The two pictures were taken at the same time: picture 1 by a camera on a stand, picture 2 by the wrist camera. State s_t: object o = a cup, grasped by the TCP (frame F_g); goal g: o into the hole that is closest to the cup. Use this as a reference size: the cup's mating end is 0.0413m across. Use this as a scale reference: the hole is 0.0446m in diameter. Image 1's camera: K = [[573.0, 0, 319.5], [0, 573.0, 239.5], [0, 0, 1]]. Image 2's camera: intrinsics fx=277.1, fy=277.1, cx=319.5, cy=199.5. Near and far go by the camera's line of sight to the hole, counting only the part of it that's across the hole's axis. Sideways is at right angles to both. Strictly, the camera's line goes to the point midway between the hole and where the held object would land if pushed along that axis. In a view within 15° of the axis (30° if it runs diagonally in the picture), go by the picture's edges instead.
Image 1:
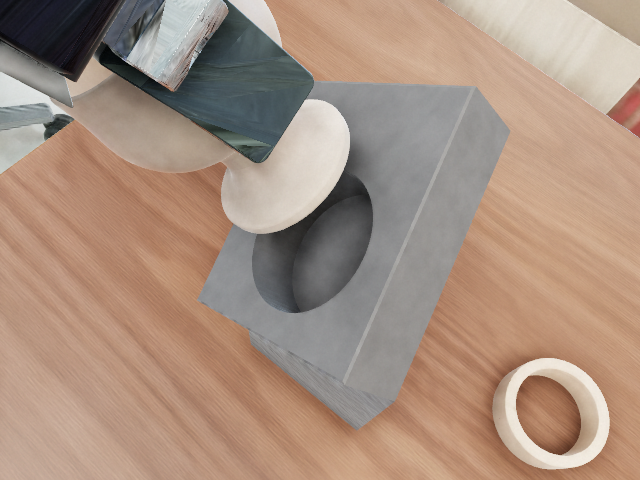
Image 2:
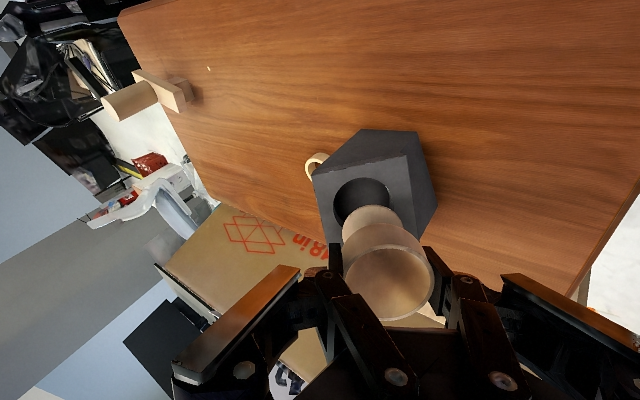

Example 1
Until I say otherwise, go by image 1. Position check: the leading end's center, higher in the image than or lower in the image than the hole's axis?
higher
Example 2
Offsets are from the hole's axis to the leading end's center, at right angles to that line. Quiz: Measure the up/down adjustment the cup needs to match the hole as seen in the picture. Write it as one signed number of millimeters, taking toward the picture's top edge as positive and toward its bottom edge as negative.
-13.0 mm
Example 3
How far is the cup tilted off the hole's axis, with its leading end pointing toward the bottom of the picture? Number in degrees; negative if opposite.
7
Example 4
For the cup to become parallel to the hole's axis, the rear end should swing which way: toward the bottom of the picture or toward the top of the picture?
down
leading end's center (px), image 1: (288, 169)
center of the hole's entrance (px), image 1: (308, 237)
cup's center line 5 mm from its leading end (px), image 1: (277, 159)
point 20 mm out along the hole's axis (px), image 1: (260, 209)
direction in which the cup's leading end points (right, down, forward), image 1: [0.56, 0.47, 0.68]
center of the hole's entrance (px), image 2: (363, 207)
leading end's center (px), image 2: (372, 231)
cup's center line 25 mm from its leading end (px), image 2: (377, 250)
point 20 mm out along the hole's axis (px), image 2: (365, 215)
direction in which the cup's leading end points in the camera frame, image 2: [0.05, -0.36, 0.93]
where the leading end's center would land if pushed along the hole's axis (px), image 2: (369, 224)
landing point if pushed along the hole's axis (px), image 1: (322, 193)
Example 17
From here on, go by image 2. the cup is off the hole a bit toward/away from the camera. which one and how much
away, 13.9 mm
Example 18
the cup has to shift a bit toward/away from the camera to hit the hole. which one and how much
toward, 13.9 mm
